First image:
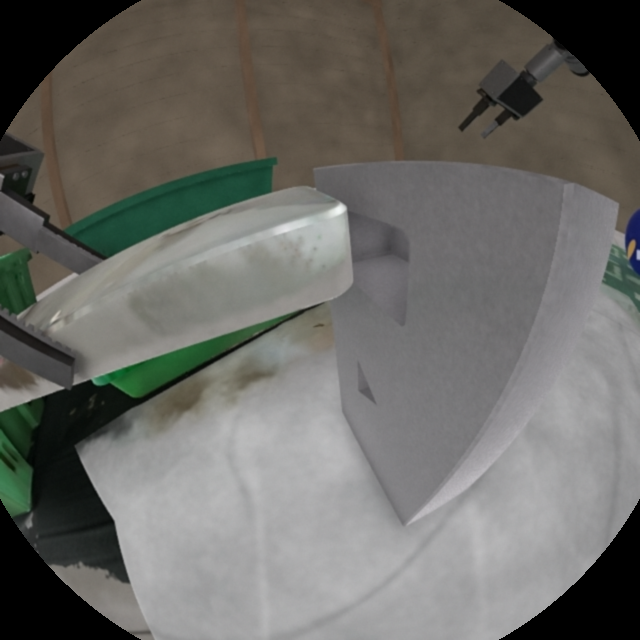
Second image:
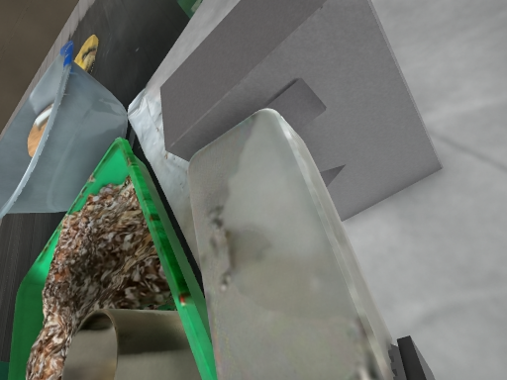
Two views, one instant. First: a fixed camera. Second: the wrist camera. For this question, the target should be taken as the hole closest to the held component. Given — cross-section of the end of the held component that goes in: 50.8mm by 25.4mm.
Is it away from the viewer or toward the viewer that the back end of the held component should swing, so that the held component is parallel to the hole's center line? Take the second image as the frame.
Toward
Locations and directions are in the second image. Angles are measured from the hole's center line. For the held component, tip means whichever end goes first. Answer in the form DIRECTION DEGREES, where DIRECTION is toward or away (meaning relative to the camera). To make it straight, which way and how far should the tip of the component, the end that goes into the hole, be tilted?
away 3
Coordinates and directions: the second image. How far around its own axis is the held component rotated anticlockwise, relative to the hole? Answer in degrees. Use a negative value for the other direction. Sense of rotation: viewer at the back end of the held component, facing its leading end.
-6
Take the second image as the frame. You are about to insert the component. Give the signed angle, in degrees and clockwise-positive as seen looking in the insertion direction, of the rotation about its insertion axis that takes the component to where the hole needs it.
-6°
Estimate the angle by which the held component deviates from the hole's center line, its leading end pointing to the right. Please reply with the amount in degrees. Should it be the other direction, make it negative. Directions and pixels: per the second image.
1
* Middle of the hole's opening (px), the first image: (359, 253)
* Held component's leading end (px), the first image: (330, 226)
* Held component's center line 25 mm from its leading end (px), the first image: (259, 245)
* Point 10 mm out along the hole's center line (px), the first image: (330, 260)
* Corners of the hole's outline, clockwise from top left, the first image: (327, 204), (409, 231), (404, 329), (334, 265)
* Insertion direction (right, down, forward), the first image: [0.94, -0.28, 0.20]
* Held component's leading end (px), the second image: (241, 144)
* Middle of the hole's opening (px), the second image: (268, 129)
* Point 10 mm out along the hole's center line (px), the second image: (273, 144)
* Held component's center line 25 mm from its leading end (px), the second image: (253, 189)
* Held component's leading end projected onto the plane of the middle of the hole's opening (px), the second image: (239, 136)
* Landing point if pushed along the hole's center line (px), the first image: (342, 224)
